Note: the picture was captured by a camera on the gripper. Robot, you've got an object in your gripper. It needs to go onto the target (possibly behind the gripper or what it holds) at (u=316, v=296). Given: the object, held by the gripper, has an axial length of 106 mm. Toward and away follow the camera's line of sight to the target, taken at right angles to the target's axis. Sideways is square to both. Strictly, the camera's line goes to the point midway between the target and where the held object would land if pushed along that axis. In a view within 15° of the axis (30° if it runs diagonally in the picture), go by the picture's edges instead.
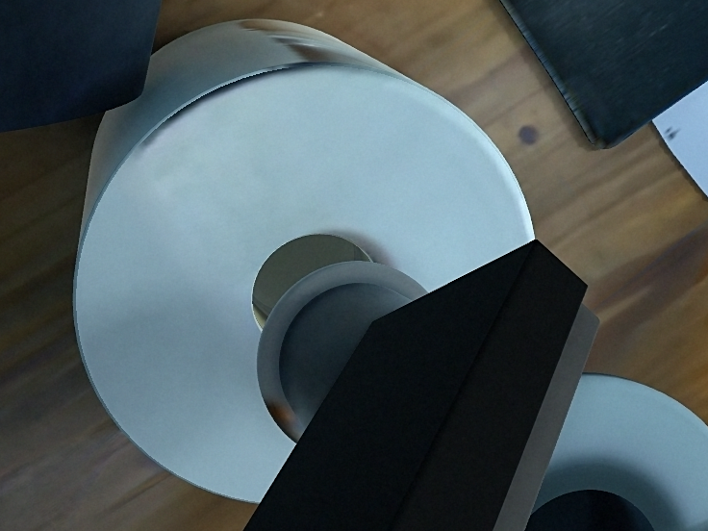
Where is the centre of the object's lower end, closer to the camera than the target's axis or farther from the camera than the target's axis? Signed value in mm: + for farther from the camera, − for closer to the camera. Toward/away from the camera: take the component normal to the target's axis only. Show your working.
Leading end at x=354, y=358, target at x=316, y=296
Gap along the axis ≈ 24.6 mm
Pushed straight on, it lands at x=333, y=313
Its miss has a component of 23.3 px farther from the camera
Scale that way ≈ 4.08 px/mm
Offset = 23.3 / 4.08 = 5.7 mm
=> 5.7
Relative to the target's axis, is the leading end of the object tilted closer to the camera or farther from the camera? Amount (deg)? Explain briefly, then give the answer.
Leading end at x=354, y=358
50 mm back along its center line: x=423, y=424
If it were straight, that would be at x=416, y=492
The difference has a component of 53.2 px closer to the camera
At about 5.6 px/mm, that's 53.2 / 5.6 = 9.5 mm
Its rear end leans asin(9.5 / 50) = 11° that way, so its leading end points farther from the camera
=> 11 deg farther
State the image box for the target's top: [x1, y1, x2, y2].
[73, 62, 538, 506]
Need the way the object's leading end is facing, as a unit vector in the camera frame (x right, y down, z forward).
[-0.23, -0.01, 0.97]
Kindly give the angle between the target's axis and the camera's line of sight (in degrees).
23
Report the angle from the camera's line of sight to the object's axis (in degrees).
17
